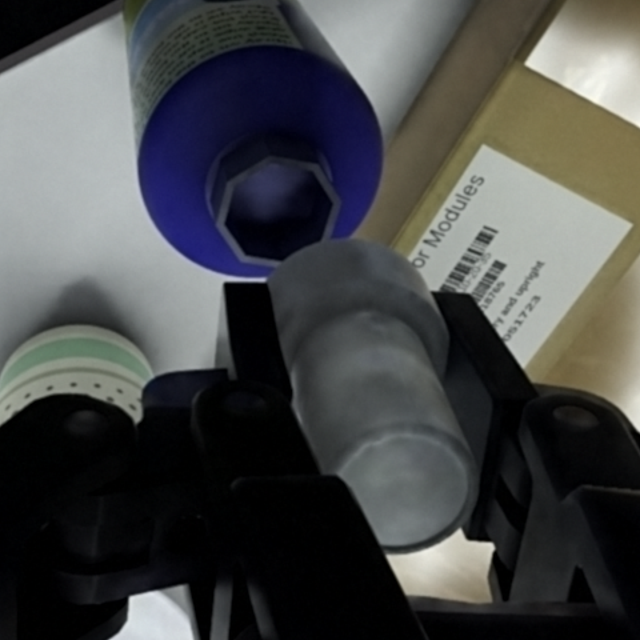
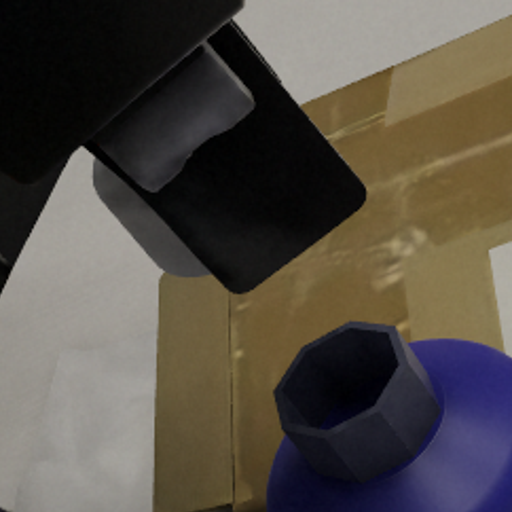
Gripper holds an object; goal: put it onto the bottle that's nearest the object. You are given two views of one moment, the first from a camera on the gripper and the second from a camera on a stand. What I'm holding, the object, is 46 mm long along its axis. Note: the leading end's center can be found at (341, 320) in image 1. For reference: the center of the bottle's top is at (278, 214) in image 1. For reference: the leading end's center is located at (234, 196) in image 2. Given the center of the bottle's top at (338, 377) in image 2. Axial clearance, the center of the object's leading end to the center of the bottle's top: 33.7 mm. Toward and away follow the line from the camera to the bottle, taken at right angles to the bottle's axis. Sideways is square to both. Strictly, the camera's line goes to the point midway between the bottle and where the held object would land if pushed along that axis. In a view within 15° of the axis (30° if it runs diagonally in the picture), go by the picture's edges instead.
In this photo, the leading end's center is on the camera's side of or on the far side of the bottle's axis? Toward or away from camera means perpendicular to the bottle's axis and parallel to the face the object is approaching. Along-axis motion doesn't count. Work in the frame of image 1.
far side
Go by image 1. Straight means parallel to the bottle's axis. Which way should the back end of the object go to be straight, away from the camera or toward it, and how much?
Away from the camera, 4 degrees.
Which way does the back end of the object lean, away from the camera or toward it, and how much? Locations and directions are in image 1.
Toward the camera, 4 degrees.
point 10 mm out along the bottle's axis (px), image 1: (287, 237)
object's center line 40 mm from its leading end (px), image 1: (392, 466)
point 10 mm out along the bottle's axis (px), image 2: (307, 335)
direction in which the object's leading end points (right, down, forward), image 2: [0.54, 0.55, 0.64]
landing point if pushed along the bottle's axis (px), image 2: (344, 349)
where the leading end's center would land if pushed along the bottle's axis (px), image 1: (303, 229)
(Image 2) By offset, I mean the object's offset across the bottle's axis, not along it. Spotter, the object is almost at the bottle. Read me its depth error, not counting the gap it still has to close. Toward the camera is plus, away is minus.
-4.7 mm
